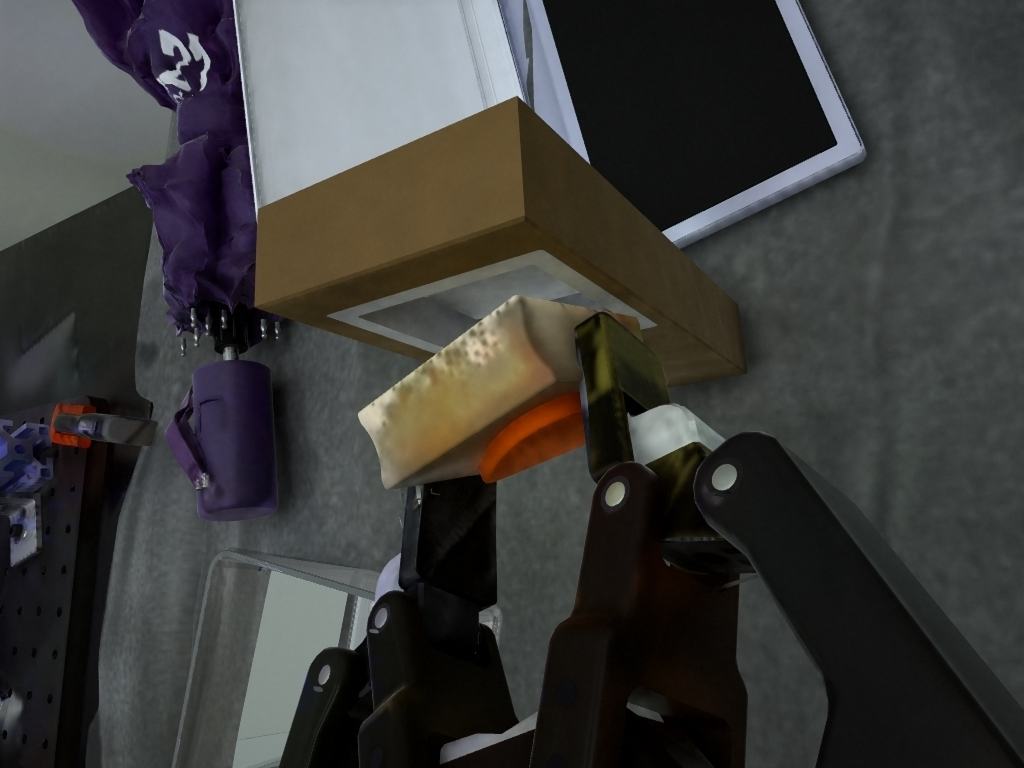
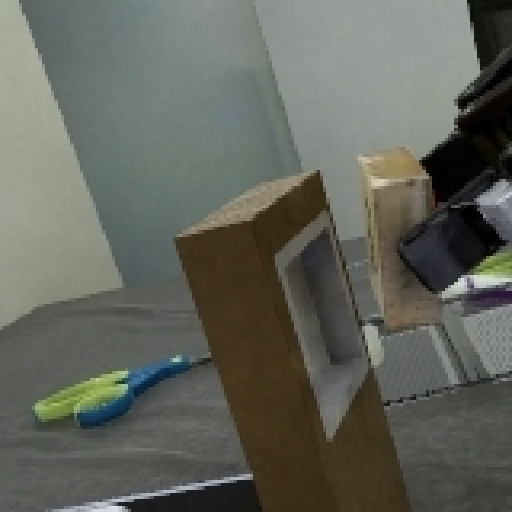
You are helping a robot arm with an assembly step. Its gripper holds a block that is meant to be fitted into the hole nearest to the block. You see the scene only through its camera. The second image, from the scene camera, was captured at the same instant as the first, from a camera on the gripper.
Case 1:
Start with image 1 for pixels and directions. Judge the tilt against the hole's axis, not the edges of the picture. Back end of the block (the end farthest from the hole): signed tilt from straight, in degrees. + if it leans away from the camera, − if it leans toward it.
-4°

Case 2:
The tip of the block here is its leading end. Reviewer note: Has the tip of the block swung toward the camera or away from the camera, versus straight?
The tip has swung 4° away from the camera.

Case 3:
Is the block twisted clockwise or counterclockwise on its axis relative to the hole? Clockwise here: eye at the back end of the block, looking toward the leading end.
Counterclockwise

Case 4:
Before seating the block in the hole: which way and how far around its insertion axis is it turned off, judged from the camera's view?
counterclockwise 6°

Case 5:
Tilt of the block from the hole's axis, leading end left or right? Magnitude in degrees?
Left, 20 degrees

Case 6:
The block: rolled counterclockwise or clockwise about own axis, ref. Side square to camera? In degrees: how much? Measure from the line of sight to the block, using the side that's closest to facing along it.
Counterclockwise, 32 degrees

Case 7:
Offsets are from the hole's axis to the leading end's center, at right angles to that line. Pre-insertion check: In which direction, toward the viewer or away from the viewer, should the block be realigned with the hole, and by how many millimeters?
Away from the viewer, 25.1 mm

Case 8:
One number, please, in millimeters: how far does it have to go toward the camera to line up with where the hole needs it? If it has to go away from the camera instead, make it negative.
-25.1 mm
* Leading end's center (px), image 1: (502, 361)
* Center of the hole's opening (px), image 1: (501, 320)
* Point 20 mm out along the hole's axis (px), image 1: (504, 394)
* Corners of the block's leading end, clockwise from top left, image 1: (355, 413), (515, 292), (636, 315), (494, 408)
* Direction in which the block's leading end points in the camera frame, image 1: [-0.39, -0.88, 0.28]
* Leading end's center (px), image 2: (371, 240)
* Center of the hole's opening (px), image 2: (327, 318)
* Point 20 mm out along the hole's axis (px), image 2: (382, 309)
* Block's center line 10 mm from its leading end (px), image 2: (399, 235)
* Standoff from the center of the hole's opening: 18.4 mm
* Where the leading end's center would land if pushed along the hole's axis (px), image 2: (321, 250)
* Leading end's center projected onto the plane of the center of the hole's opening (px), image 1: (498, 285)

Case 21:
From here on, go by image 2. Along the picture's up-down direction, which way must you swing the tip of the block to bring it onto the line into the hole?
Downward

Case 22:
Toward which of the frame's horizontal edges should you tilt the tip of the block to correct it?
Toward the bottom edge

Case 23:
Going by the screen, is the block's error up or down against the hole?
The error is up on the screen.
